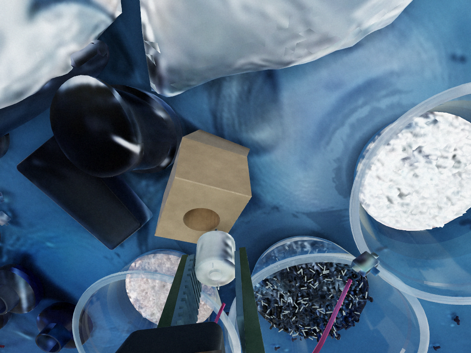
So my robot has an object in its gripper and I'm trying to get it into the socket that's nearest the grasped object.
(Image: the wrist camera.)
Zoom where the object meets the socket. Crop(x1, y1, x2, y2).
crop(90, 143, 300, 353)
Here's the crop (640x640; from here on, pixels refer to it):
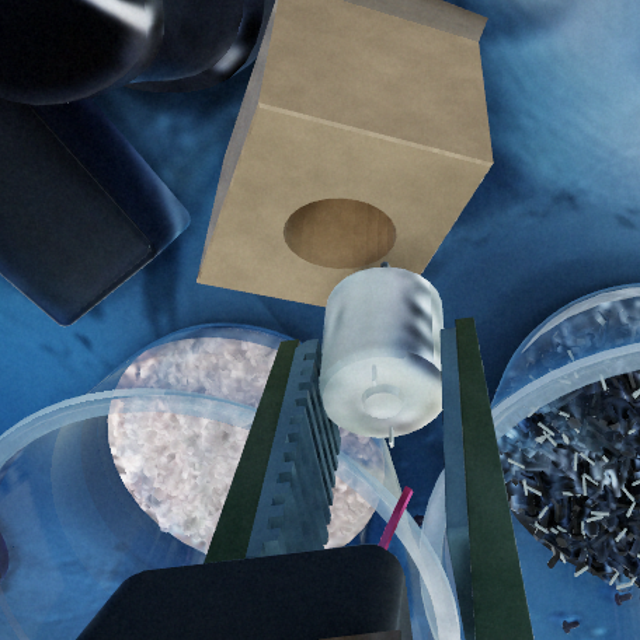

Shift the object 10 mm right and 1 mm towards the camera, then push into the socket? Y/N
No. That move goes the wrong way. Swing the object's rear end 12° away from the camera, pivoting on its leading end. Shift the object 10 mm left and 1 mm towards the camera. Then push it straight in.
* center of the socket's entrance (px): (340, 235)
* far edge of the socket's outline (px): (339, 268)
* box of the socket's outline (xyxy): [283, 198, 396, 268]
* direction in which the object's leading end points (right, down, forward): [-0.05, -0.51, 0.86]
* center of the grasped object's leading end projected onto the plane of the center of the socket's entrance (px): (385, 240)
